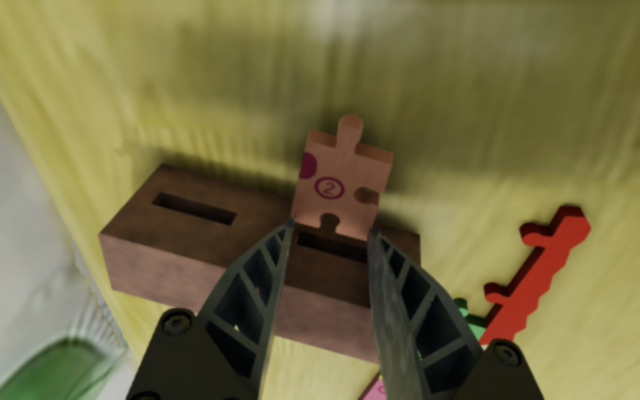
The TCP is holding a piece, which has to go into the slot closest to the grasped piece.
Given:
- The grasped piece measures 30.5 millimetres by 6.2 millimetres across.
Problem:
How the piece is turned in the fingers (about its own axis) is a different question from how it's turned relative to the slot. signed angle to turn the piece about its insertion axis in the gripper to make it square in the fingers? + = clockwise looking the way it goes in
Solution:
-7.8°
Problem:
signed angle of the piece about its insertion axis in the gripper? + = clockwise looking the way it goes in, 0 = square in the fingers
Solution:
+7.8°
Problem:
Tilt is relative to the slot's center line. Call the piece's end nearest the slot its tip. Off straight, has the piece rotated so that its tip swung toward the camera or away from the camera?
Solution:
Away from the camera
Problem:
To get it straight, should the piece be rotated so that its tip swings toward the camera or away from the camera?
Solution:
Toward the camera
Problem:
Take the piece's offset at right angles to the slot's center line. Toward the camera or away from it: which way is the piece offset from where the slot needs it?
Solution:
Away
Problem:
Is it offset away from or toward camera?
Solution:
Away
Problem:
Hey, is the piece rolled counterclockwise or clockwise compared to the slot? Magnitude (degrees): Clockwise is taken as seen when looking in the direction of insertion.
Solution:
Counterclockwise, 1.1 degrees
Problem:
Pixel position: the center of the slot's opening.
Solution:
(336, 248)
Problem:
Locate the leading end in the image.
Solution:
(329, 224)
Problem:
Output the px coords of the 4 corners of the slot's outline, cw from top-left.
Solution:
(299, 230), (376, 252), (375, 266), (295, 244)
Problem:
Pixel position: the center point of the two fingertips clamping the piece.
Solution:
(333, 208)
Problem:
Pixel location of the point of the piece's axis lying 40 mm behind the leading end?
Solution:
(356, 144)
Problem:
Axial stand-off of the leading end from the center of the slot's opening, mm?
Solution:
9 mm
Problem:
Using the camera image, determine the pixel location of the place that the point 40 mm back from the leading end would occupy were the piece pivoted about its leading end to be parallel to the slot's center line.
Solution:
(356, 136)
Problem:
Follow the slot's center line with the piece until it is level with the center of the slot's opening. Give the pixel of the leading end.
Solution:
(324, 240)
